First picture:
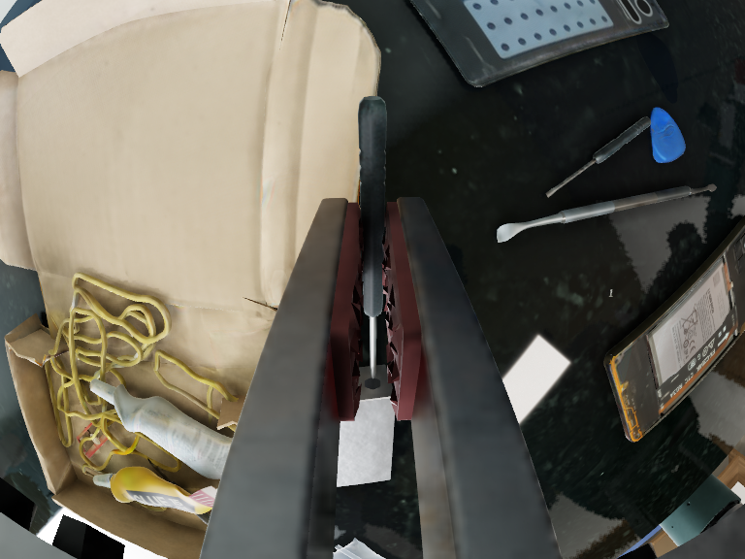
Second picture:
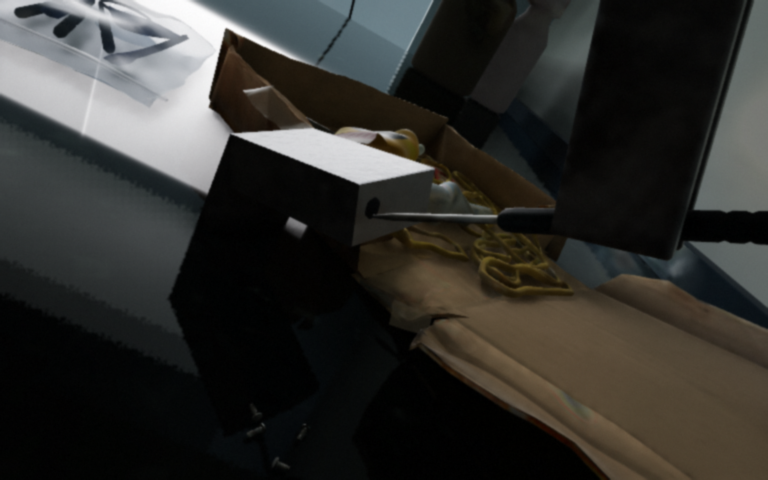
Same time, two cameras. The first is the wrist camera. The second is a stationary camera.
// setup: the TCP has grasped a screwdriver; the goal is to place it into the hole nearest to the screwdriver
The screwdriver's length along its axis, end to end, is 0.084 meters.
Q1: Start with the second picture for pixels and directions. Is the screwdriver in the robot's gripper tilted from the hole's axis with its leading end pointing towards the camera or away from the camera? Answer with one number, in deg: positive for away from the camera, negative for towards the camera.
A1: 4

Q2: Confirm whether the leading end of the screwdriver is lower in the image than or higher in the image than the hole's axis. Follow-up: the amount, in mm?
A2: 1.7 mm lower

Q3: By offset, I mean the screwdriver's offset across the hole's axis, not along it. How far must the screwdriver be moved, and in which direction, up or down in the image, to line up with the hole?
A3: 1.7 mm up

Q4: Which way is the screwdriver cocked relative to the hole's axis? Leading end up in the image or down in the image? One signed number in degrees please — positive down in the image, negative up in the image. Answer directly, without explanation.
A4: 17

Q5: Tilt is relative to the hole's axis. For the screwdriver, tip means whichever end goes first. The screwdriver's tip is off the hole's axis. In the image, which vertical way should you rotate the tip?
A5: Up

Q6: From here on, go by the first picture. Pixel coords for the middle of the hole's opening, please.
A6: (372, 383)

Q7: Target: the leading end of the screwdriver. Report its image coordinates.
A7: (373, 377)

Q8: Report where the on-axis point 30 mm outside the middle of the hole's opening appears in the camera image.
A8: (372, 301)

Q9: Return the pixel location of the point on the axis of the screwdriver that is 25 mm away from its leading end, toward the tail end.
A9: (372, 329)

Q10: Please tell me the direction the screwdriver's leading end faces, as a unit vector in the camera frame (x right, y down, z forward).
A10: [0.01, 0.72, 0.69]

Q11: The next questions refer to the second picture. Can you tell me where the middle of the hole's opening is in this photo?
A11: (372, 208)

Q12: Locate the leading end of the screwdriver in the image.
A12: (373, 216)

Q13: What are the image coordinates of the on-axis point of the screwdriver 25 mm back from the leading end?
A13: (468, 219)

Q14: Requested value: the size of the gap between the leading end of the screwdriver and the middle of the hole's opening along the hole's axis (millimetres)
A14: 1.0

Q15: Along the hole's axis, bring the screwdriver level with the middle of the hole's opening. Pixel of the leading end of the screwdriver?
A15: (370, 215)

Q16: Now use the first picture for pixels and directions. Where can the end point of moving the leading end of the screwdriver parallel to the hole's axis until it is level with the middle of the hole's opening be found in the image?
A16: (373, 379)

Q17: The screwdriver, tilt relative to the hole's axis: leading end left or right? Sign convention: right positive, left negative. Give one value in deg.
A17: 0

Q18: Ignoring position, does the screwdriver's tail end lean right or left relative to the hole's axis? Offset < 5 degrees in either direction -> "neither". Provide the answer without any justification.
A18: neither
